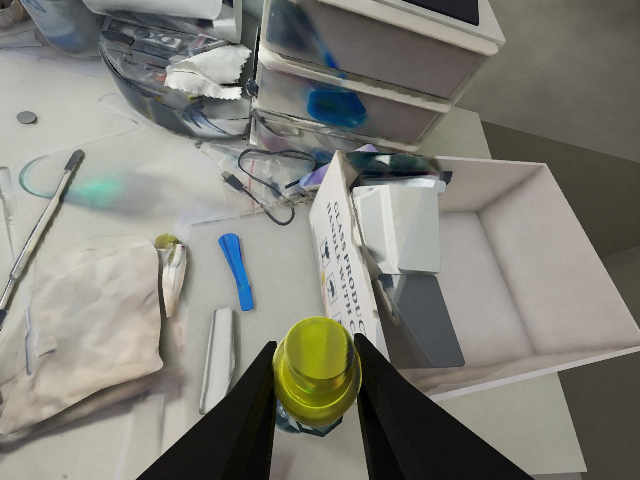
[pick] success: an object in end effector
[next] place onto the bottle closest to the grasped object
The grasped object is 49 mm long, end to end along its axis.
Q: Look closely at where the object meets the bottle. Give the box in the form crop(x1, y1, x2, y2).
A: crop(240, 260, 460, 480)
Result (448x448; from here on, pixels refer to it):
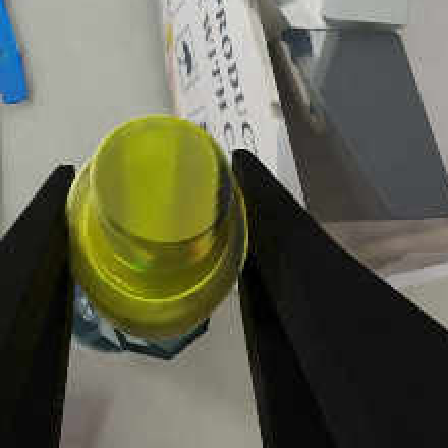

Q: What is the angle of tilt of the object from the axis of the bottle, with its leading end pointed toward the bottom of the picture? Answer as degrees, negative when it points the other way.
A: 9

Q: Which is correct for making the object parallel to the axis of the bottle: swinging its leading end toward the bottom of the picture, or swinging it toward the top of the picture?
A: Up

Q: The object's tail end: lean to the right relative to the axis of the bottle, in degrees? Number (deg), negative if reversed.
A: -13

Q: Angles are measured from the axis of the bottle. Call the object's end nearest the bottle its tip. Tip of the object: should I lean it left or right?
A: Left.

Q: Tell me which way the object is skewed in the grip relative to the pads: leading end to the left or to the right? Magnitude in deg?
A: Left, 1°

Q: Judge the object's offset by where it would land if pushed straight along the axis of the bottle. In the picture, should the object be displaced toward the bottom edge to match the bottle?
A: Yes
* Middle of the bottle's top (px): (160,290)
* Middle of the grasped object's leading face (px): (153,248)
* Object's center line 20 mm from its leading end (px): (155,226)
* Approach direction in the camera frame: [-0.27, 0.42, 0.87]
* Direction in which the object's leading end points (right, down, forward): [-0.03, 0.56, 0.83]
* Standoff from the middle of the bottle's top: 10.8 mm
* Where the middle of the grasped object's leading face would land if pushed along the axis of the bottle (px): (139,247)
